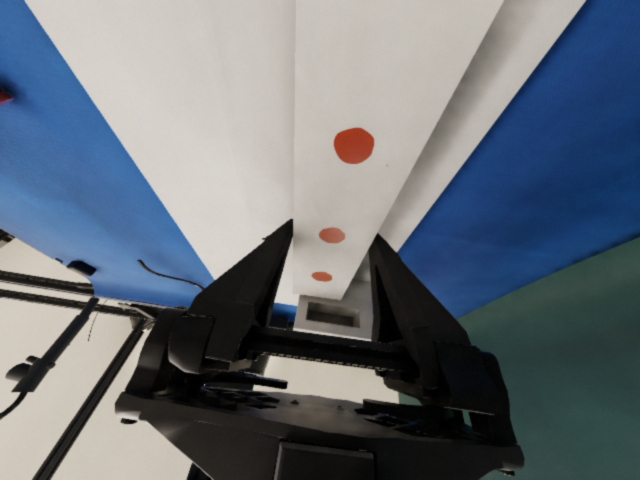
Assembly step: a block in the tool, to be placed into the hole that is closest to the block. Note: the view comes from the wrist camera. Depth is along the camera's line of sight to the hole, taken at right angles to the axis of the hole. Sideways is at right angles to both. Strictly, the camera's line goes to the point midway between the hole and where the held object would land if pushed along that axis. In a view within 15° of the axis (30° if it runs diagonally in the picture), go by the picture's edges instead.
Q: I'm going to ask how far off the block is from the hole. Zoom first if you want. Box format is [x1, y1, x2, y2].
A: [190, 110, 440, 360]
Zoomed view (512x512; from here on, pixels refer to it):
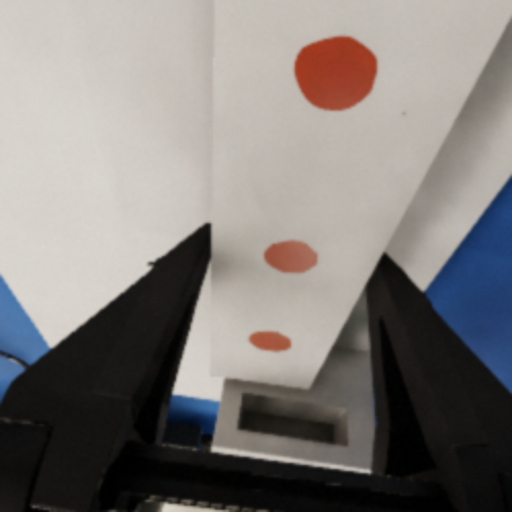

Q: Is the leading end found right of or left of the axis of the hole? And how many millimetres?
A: Left, 26.7 mm

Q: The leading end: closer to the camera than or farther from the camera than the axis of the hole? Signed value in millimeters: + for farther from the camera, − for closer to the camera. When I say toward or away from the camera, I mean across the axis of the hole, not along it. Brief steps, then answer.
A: Leading end at [261, 368], hole at [294, 418]
Gap along the axis ≈ 2.8 mm
Pushed straight in, it lands at [260, 370]
Its miss has a component of 29.5 px farther from the camera
Scale that way ≈ 1.77 px/mm
Offset = 29.5 / 1.77 = 16.7 mm
So: 16.7

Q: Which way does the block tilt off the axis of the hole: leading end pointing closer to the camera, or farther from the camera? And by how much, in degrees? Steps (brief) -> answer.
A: Leading end at [261, 368]
50 mm back along its center line: [272, 324]
If it were straight, that would be at [273, 324]
The difference has a component of 1.1 px closer to the camera
At about 1.89 px/mm, that's 1.1 / 1.89 = 0.6 mm
Its back end leans asin(0.6 / 50) = 1° that way, so its leading end points farther from the camera
So: Farther, 1°

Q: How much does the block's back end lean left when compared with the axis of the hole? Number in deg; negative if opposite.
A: 1
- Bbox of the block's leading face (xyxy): [209, 348, 309, 389]
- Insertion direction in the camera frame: [-0.13, 0.61, 0.78]
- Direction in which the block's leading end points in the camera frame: [-0.12, 0.61, 0.79]
